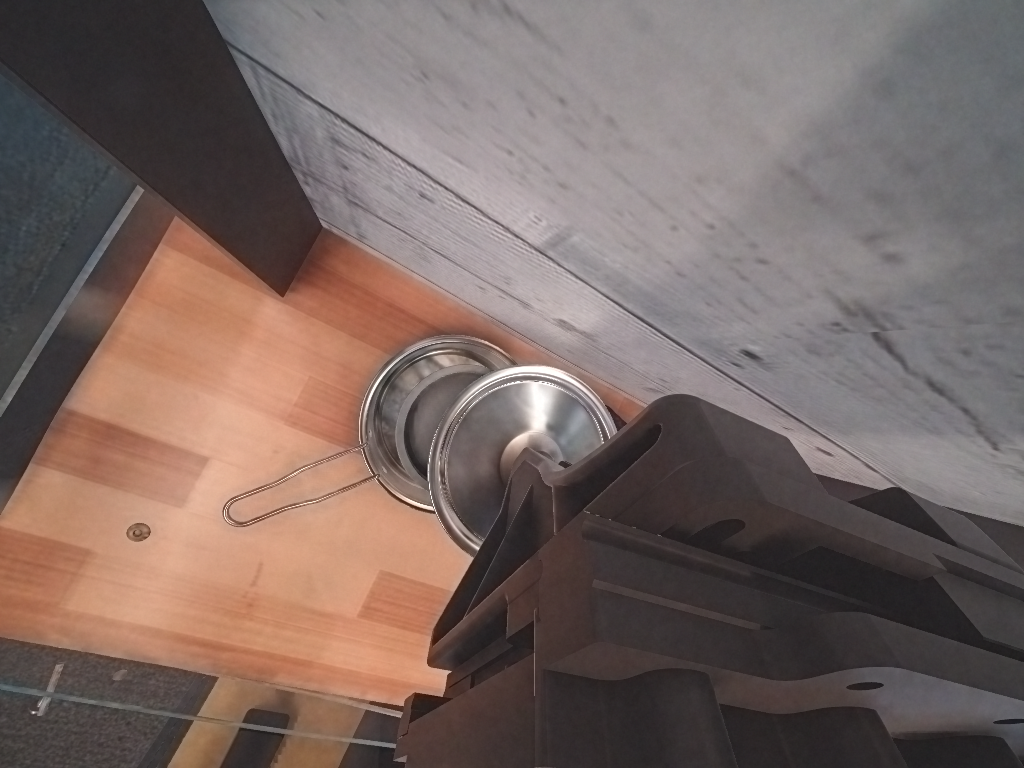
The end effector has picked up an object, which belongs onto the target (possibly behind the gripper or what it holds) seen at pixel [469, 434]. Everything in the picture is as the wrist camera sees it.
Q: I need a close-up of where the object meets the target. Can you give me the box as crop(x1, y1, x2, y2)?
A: crop(370, 290, 730, 650)
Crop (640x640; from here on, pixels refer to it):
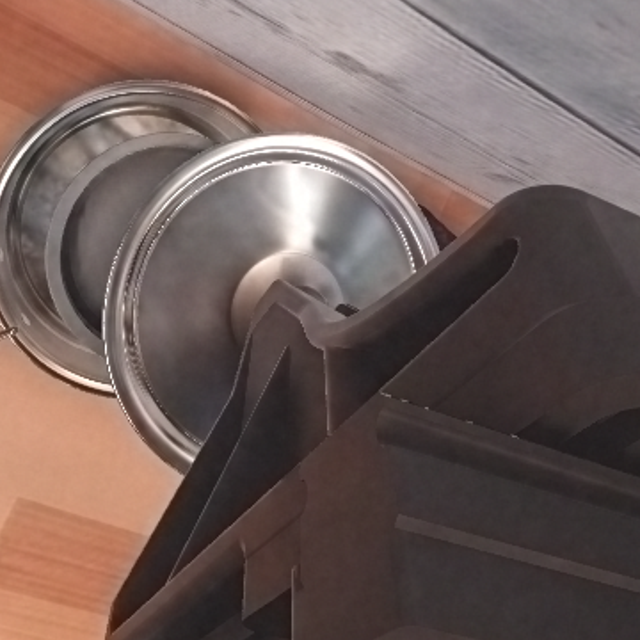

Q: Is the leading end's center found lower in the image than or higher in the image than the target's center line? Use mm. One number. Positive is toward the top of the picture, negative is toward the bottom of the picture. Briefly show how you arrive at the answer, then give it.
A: Leading end at (284, 310), target at (176, 256)
Gap along the axis ≈ 8.6 mm
Pushed straight on, it lands at (273, 302)
Its miss has a component of 51.9 px toward the bottom of the picture
Scale that way ≈ 3.59 px/mm
Offset = 51.9 / 3.59 = 14.5 mm
So: -14.5

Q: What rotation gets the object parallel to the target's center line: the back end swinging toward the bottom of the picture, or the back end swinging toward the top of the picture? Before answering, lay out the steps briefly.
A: Leading end at (284, 310)
10 mm back along its center line: (296, 316)
If it were straight, that would be at (297, 320)
The difference has a component of 3.5 px toward the top of the picture
At about 3.88 px/mm, that's 3.5 / 3.88 = 0.9 mm
Its back end leans asin(0.9 / 10) = 5° that way, so its leading end points toward the bottom of the picture
So: Down
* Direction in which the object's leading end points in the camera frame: [-0.26, 0.04, 0.96]
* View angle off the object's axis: 21°
